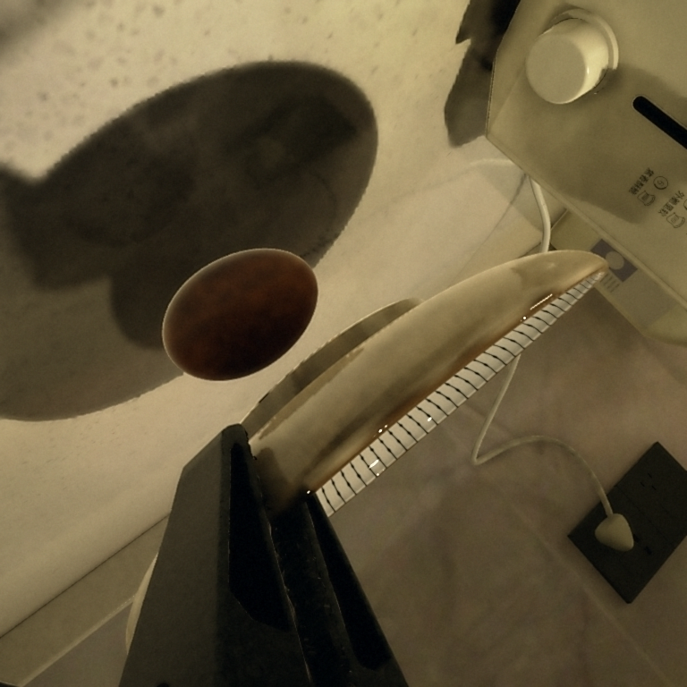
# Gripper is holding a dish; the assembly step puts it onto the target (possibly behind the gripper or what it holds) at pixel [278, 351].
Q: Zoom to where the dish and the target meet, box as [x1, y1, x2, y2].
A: [170, 190, 490, 510]
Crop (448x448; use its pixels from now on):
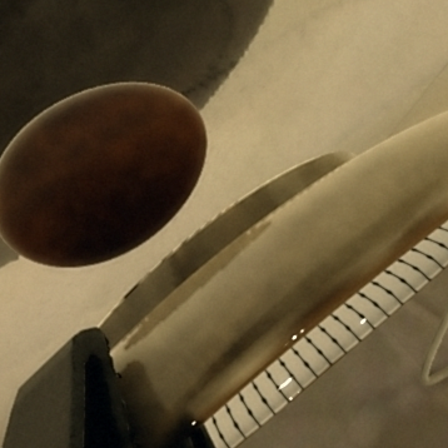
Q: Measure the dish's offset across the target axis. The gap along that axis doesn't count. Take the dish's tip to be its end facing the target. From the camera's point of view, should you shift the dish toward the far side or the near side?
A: The far side
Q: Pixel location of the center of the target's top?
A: (151, 226)
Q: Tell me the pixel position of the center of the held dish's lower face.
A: (215, 272)
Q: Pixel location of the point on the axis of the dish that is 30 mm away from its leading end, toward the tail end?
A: (297, 370)
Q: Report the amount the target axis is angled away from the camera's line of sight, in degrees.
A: 73.8°
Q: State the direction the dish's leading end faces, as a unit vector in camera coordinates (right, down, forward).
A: [-0.63, -0.74, 0.22]
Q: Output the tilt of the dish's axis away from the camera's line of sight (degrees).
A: 78.7°
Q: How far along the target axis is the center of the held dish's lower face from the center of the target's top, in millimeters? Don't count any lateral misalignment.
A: 22 mm
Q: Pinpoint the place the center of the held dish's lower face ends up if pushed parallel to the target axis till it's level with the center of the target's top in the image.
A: (158, 204)
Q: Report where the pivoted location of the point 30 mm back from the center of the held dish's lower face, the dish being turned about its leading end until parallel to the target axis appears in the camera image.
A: (297, 370)
